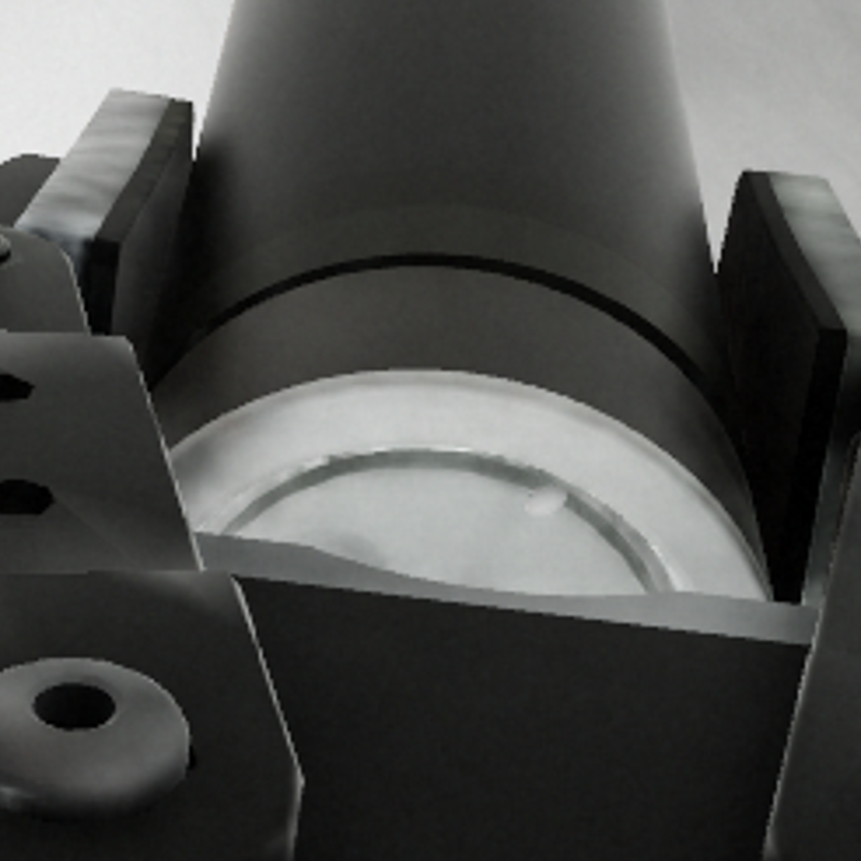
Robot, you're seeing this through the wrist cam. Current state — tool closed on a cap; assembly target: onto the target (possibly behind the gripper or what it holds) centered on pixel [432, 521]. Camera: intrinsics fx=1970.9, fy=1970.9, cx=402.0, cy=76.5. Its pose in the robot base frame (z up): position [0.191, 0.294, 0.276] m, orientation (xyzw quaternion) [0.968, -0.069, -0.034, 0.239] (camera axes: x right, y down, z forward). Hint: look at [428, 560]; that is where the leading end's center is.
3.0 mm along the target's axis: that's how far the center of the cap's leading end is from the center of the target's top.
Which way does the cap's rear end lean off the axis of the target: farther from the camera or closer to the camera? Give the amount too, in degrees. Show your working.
If it were straight, the cap would be seen about 42° from end-on
It's seen about 35° from end-on
Its rear end leans 42 - 35 = 7° closer to the camera, so its leading end points farther from the camera
So: 7° closer
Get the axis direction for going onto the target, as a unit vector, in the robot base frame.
[0.00, 0.00, -1.00]
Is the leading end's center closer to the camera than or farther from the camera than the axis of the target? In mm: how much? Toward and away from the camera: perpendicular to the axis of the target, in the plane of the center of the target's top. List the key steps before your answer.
Leading end at [428, 560], target at [432, 521]
Gap along the axis ≈ 3.0 mm
Pushed straight on, it lands at [429, 527]
Its miss has a component of 6.2 px farther from the camera
Scale that way ≈ 12.34 px/mm
Offset = 6.2 / 12.34 = 0.5 mm
So: 0.5 mm farther
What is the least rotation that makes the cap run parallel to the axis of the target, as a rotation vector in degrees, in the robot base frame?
[7, -1, 0]
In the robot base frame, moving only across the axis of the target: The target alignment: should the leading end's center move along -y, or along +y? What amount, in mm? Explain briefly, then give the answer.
Move right ≈ 0.2 mm, along [0.99, -0.17, 0.00]
Move farther from the camera ≈ -0.5 mm, along [-0.17, -0.99, 0.00]
y: 0.2 × -0.17 + -0.5 × -0.99 = 0.5 mm
So: 0.5 mm +y
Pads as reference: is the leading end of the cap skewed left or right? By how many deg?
Unclear from this view: somewhere between 24° left and 8° right. I'd look again from closer, or from another side.
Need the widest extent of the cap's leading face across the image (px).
654
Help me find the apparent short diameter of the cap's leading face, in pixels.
551
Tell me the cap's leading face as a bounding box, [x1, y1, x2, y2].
[103, 268, 756, 820]
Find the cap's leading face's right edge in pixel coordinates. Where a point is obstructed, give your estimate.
[756, 573]
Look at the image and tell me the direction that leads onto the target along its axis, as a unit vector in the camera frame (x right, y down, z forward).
[0.03, -0.47, 0.88]
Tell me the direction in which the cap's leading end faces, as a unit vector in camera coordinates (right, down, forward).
[0.04, -0.36, 0.93]
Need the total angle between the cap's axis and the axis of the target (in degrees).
7
